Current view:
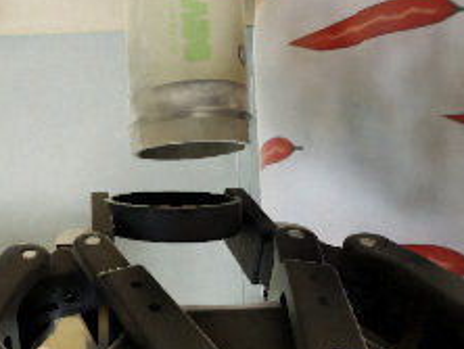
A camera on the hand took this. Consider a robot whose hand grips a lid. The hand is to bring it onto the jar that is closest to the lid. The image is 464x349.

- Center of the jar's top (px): (189, 151)
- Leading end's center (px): (171, 197)
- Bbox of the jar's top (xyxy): [131, 140, 250, 160]
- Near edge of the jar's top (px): (190, 141)
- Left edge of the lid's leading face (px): (105, 197)
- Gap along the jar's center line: 1.74 cm
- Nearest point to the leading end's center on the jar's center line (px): (191, 197)
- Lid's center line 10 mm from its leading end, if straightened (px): (172, 224)
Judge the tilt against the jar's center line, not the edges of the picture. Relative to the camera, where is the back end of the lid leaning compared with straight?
Away from the camera
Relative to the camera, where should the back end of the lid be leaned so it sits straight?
Toward the camera
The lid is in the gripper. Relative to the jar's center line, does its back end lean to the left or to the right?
Left
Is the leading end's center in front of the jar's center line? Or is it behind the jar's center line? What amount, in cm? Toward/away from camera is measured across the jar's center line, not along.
Hard to tell from this view: probably between 2.00 cm in front and 0.10 cm behind. A closer look or another angle would help.
